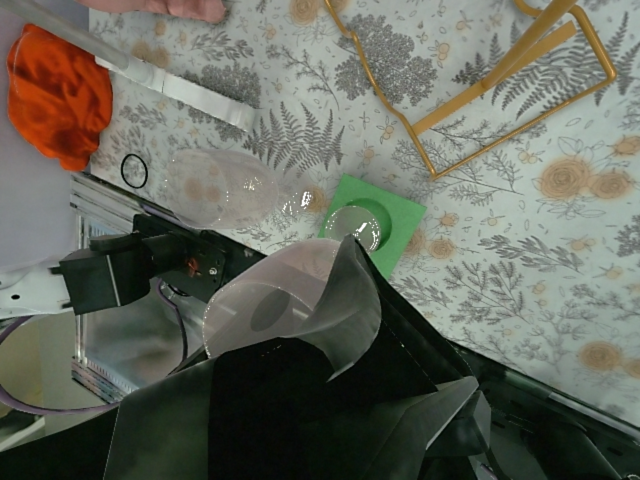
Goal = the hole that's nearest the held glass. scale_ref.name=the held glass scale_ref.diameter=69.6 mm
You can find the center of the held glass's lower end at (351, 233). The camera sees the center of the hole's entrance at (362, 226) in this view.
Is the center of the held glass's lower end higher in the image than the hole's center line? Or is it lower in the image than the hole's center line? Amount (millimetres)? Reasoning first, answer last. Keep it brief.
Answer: Leading end at (351, 233), hole at (362, 226)
Gap along the axis ≈ 7.4 mm
Pushed straight in, it lands at (352, 232)
Its miss has a component of 6.5 px down in the image
Scale that way ≈ 0.78 px/mm
Offset = 6.5 / 0.78 = 8.3 mm
So: 8.3 mm lower
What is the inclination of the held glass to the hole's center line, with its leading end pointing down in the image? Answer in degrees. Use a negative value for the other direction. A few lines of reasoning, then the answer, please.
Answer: Leading end at (351, 233)
50 mm back along its center line: (344, 243)
If it were straight, that would be at (345, 242)
The difference has a component of 0.7 px down in the image
At about 0.95 px/mm, that's 0.7 / 0.95 = 0.7 mm
Its rear end leans asin(0.7 / 50) = 1° that way, so its leading end points up in the image
So: -1
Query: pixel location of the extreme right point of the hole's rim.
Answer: (392, 227)
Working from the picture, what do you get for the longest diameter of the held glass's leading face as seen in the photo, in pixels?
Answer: 56
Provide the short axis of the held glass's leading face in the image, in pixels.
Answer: 54
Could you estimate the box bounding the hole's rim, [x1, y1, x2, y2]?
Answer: [334, 198, 391, 254]
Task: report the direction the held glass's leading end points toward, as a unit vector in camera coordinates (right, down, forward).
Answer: [0.28, -0.22, 0.94]
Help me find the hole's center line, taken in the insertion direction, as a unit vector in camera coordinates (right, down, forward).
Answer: [0.27, -0.20, 0.94]
